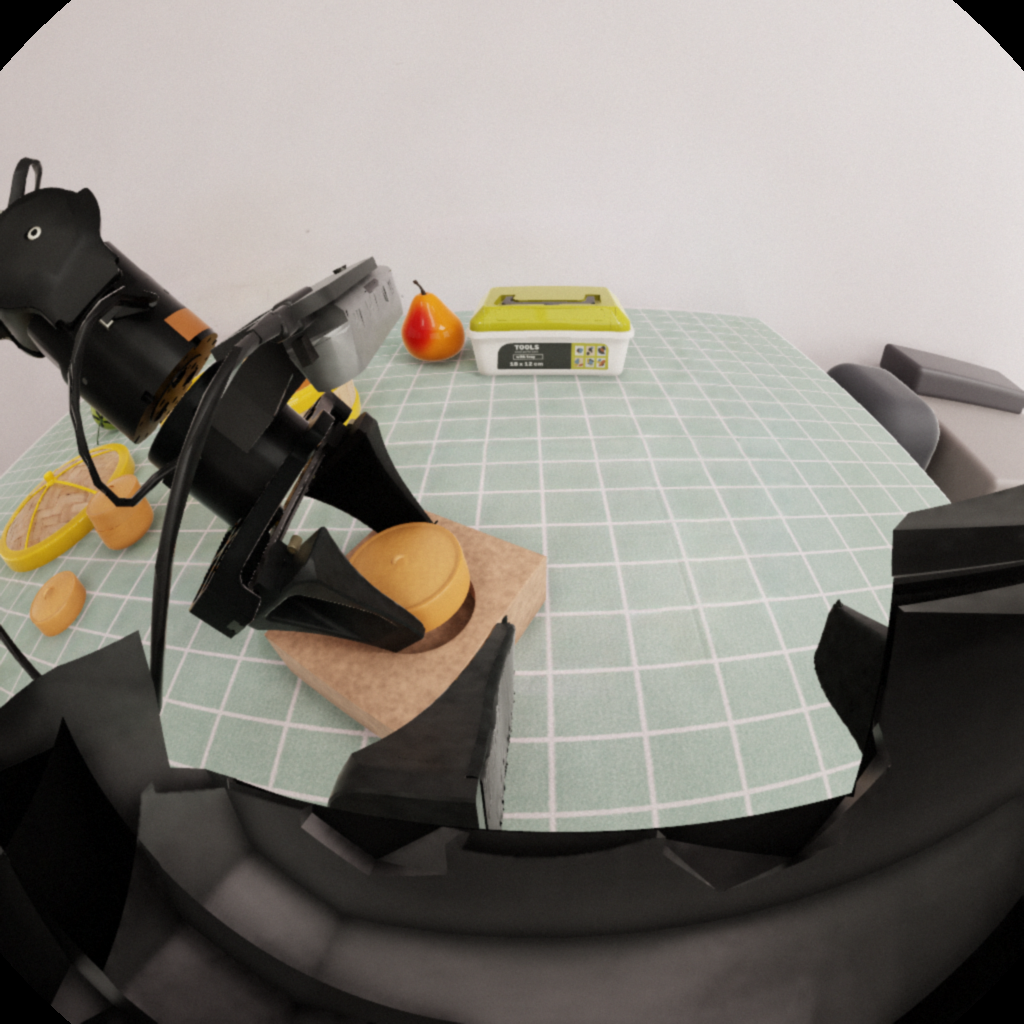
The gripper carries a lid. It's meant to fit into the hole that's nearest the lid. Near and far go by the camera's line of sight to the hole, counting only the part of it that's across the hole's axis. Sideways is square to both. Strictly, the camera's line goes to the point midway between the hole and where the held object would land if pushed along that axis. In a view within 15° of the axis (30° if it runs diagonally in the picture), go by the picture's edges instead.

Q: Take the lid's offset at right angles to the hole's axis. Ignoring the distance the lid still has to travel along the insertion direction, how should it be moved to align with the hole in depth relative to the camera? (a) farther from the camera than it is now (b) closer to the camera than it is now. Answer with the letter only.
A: b

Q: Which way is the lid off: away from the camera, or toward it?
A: away

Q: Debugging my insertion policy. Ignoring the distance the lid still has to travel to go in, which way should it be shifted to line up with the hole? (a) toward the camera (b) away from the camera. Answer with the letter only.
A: a

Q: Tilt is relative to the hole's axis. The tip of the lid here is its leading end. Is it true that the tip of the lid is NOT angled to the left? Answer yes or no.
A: yes

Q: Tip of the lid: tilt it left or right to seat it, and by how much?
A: Left by 6°
